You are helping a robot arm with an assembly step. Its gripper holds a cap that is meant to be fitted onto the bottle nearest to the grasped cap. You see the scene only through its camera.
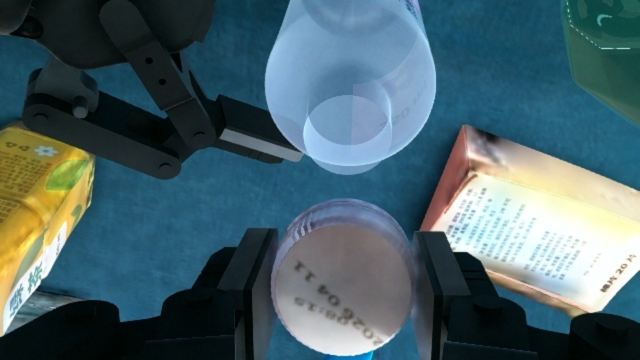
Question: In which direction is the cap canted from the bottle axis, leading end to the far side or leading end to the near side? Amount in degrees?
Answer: 20° to the far side
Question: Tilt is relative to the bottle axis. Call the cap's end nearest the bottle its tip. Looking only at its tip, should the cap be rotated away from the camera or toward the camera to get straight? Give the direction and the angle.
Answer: Toward the camera, 20°
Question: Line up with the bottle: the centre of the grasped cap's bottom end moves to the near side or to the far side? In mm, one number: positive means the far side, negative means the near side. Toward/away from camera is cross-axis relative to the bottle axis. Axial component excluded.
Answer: -15.8
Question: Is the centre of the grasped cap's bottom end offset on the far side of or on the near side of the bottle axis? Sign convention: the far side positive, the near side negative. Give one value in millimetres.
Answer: 15.8
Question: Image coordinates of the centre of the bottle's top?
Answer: [347, 136]
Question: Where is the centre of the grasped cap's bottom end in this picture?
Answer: [344, 264]
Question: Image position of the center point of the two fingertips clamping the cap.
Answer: [344, 278]
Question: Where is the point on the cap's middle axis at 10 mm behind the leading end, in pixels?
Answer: [344, 277]
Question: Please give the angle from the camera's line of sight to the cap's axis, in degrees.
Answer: 17
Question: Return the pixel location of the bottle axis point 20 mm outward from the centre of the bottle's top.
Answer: [346, 170]
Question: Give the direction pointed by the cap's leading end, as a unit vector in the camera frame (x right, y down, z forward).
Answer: [0.05, -0.16, 0.99]
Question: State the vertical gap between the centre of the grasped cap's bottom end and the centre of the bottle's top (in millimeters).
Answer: 38.4
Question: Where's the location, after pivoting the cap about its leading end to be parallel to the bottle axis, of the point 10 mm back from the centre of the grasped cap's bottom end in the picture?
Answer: [344, 291]
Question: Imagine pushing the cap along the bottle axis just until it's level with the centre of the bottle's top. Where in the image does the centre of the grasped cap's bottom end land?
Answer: [346, 184]
